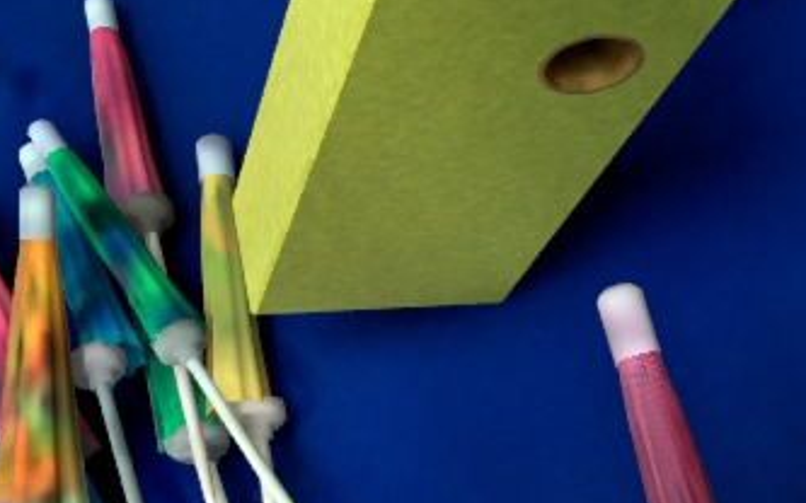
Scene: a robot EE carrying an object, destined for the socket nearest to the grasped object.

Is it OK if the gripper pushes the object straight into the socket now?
No. Tilt the object's back end 3° left and 5° to the near side, pivoting on its leading end. Move the object 3.1 mm right and 4.4 mm to the near side. Then slide it straight in.

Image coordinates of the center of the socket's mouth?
[592, 65]

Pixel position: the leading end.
[616, 287]

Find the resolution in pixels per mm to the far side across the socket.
4.7

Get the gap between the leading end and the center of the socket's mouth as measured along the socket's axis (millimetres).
24.2 mm

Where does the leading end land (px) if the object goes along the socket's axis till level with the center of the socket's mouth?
[569, 91]

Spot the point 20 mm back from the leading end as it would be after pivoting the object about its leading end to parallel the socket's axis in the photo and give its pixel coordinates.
[658, 462]

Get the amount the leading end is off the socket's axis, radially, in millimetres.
5.4 mm
